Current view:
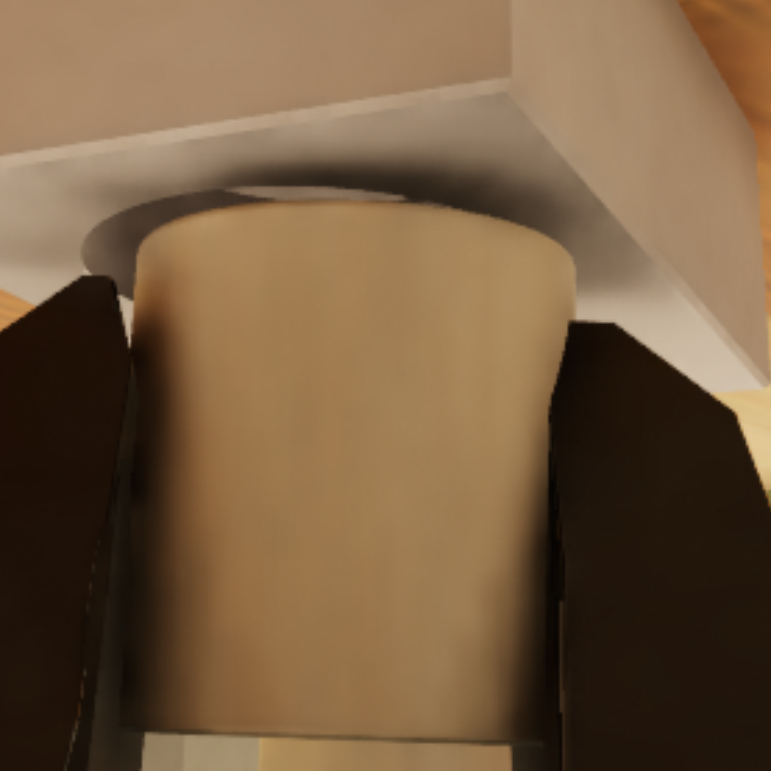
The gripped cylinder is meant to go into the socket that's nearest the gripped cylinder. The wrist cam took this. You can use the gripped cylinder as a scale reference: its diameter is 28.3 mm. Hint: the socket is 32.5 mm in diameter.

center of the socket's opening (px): (312, 270)
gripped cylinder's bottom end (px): (356, 259)
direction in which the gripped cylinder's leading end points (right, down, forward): [0.03, -0.94, 0.34]
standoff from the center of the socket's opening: 2.2 mm
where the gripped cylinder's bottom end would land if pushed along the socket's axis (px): (357, 227)
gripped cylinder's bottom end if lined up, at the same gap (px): (311, 300)
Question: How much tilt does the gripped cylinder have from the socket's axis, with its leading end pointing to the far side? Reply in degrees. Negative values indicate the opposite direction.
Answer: -4
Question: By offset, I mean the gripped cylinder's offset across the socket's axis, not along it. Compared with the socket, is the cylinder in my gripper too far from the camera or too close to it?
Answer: It's too close to the camera.
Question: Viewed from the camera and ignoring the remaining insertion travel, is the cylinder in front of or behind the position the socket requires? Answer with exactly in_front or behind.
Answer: in_front
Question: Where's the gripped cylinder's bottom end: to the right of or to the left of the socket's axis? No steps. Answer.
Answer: right
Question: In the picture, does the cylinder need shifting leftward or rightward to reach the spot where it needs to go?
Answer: It needs shifting leftward.
